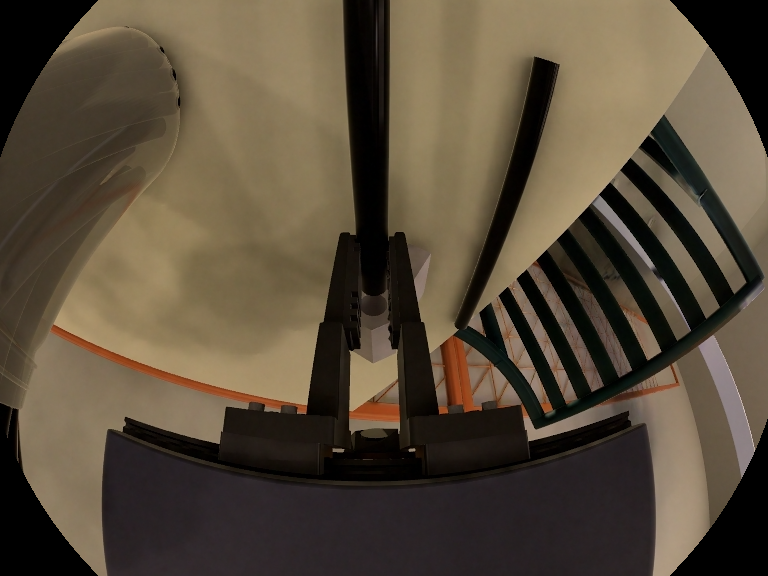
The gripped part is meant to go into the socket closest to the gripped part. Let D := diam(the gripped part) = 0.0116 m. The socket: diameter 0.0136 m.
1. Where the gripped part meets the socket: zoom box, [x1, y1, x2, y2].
[280, 170, 470, 360]
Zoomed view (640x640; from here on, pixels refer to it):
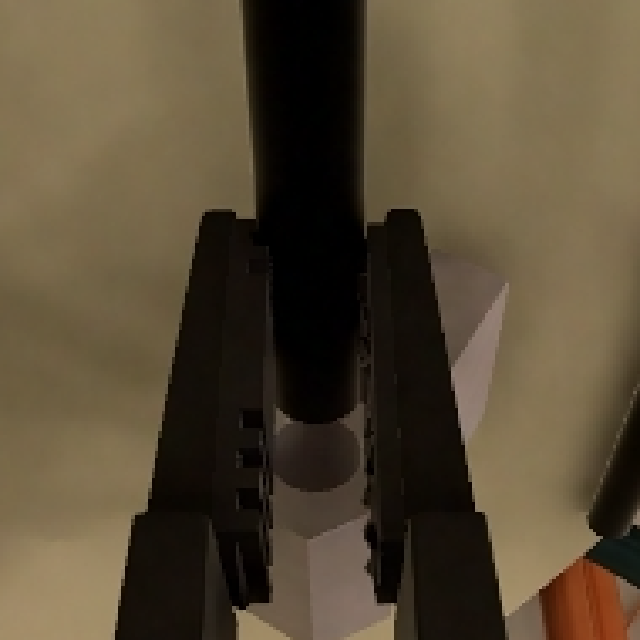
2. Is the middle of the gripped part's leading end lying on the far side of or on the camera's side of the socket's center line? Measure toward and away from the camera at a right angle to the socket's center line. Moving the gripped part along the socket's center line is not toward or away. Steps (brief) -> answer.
Leading end at (317, 389), socket at (315, 453)
Gap along the axis ≈ 19.5 mm
Pushed straight in, it lands at (319, 476)
Its miss has a component of 23.7 px towards the camera
Scale that way ≈ 5.73 px/mm
Offset = 23.7 / 5.73 = 4.1 mm
Answer: camera's side
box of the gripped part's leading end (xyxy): [271, 356, 362, 425]
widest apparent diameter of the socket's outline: 92 px
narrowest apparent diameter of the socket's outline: 75 px
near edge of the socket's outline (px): (316, 492)
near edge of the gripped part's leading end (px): (318, 425)
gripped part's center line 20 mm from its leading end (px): (312, 269)
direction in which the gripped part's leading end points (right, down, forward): [0.00, 0.65, 0.76]
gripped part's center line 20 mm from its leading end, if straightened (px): (314, 273)
